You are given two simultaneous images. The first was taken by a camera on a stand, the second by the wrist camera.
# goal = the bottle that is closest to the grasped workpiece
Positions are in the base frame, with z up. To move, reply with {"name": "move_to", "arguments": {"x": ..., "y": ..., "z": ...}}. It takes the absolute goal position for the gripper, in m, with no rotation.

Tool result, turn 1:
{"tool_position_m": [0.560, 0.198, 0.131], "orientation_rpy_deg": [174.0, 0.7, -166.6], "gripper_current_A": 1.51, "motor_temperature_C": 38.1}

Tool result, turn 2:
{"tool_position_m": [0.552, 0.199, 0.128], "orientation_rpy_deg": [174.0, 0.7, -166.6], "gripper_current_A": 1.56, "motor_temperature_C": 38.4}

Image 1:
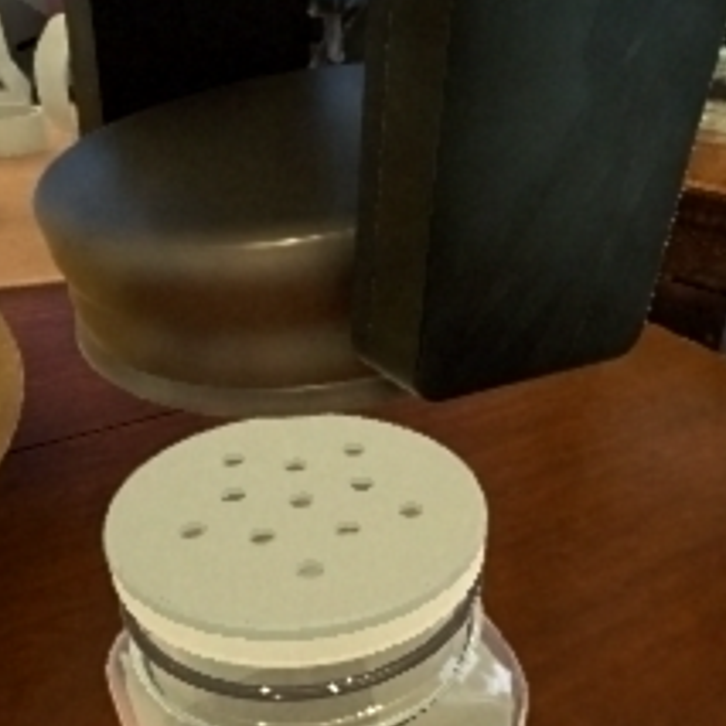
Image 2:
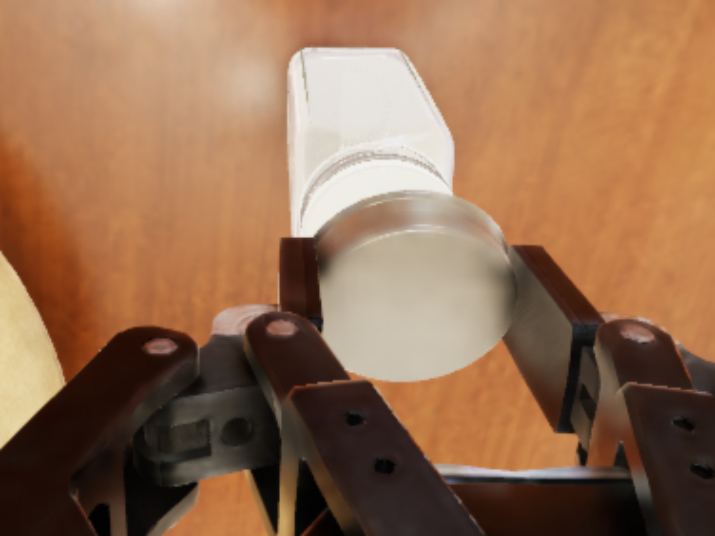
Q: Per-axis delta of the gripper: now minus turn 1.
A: [-0.008, 0.001, -0.003]

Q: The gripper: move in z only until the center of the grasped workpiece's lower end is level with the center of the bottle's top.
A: {"name": "move_to", "arguments": {"x": 0.552, "y": 0.199, "z": 0.105}}

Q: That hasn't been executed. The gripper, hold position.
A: {"name": "move_to", "arguments": {"x": 0.552, "y": 0.199, "z": 0.128}}

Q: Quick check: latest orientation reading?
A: [174.0, 0.7, -166.6]
